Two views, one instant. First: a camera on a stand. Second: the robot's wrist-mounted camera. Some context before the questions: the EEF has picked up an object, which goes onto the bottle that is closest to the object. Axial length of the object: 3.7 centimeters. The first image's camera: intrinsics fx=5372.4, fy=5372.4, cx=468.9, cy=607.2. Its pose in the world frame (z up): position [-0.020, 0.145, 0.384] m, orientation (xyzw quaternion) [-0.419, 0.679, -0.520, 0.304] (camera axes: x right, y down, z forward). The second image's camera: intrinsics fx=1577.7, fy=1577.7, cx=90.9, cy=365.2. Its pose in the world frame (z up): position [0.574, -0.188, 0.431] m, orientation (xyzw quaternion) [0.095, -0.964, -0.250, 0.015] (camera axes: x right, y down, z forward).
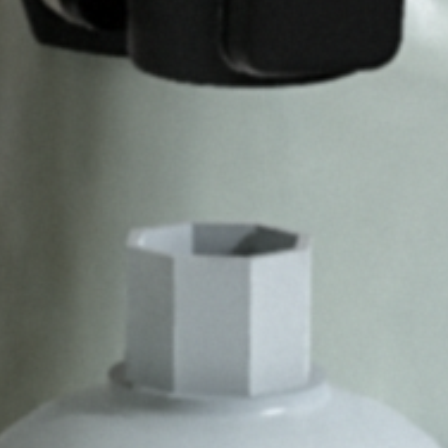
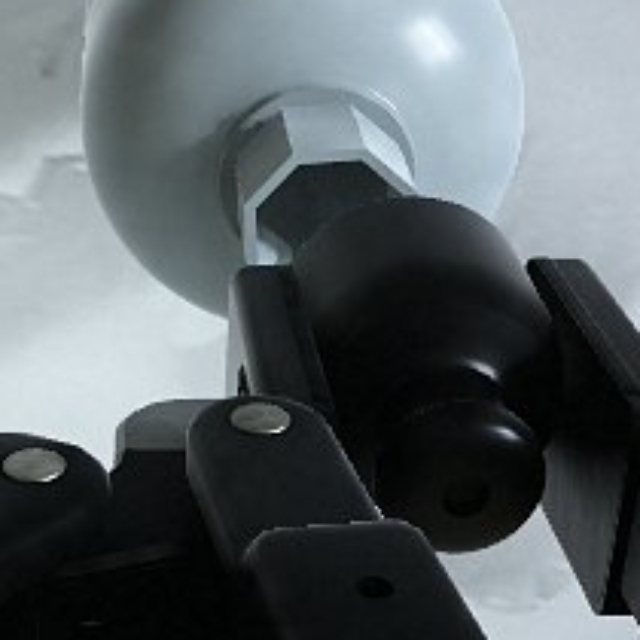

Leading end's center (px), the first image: x=249, y=65
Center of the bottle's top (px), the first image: x=218, y=239
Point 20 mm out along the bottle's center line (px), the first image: x=220, y=69
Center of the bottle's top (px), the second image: x=331, y=231
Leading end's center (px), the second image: x=397, y=305
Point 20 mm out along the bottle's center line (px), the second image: x=351, y=304
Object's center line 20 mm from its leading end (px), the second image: x=431, y=400
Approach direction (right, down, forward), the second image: [0.02, -0.48, 0.87]
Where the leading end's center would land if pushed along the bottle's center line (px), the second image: x=371, y=227
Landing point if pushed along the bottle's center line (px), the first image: x=247, y=246
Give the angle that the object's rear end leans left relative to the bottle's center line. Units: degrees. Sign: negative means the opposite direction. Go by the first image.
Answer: +1
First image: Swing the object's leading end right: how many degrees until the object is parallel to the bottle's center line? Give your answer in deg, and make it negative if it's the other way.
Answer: -1
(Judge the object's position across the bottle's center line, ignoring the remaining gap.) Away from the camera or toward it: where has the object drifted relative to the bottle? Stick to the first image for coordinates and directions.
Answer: Toward it
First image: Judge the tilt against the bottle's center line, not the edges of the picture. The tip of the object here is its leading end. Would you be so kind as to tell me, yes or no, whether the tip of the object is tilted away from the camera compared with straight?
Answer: Yes
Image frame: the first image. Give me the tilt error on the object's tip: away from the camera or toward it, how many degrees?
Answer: Away from the camera, 2°
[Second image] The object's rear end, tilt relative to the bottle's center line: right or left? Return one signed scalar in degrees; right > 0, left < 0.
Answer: 0
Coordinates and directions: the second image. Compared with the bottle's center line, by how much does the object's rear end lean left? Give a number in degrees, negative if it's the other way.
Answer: 0
